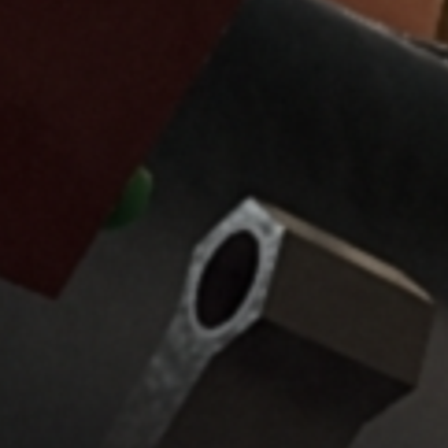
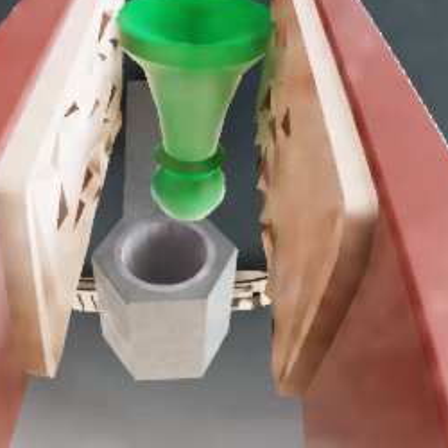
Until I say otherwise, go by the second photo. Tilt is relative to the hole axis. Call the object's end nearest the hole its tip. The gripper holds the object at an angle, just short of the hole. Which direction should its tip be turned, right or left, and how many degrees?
Right, 2 degrees
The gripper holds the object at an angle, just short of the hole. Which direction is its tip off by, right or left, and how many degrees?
Left, 2 degrees
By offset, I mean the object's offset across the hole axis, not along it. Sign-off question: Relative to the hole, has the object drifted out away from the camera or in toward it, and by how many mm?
In toward the camera, 3.3 mm
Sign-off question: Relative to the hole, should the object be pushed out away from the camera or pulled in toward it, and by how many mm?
Out away from the camera, 3.3 mm
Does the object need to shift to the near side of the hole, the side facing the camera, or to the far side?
far
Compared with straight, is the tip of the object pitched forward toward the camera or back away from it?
The tip is pitched forward toward the camera.
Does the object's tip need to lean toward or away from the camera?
It needs to lean away from the camera.
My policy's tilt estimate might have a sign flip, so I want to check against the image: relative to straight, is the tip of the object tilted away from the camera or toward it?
The tip is tilted toward the camera.
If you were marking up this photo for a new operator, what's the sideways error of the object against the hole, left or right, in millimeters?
Right, 2.9 mm
